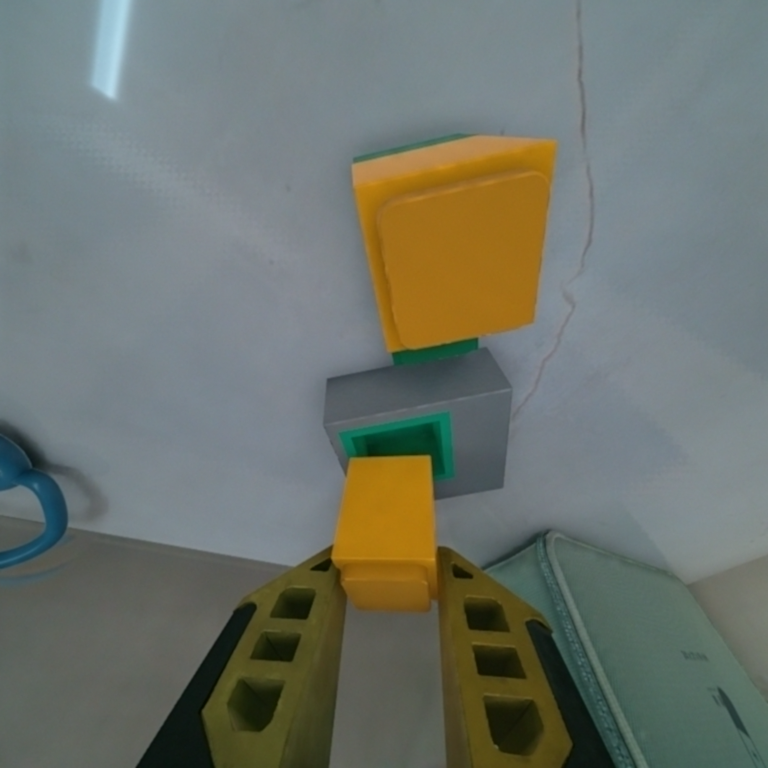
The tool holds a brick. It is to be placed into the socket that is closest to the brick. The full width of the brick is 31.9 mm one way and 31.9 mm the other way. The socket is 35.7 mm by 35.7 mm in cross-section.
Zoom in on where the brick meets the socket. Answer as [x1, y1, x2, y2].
[280, 370, 560, 650]
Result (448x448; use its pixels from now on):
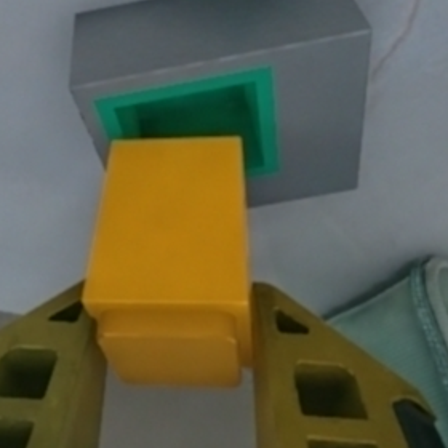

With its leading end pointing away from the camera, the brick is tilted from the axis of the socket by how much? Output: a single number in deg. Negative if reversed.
1

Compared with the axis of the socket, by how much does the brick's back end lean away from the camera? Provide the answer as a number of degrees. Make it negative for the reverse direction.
-1

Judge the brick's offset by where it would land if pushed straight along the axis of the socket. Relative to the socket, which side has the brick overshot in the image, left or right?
Left

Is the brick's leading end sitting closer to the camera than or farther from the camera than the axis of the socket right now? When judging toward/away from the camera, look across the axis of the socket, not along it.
Farther

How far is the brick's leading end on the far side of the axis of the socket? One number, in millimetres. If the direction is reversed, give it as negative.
6.2

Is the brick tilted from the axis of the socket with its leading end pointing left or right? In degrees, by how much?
9° right

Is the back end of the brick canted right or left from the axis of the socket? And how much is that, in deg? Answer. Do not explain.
9° left

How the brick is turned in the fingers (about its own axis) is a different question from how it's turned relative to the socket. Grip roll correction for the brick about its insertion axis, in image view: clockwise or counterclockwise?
clockwise

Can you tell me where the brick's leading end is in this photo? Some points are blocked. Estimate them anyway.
(182, 177)

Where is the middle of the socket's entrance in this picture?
(194, 139)

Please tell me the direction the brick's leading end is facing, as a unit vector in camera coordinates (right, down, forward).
[0.07, -0.62, 0.78]

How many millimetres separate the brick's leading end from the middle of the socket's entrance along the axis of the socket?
6.8 mm

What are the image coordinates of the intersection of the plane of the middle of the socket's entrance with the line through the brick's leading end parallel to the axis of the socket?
(180, 155)
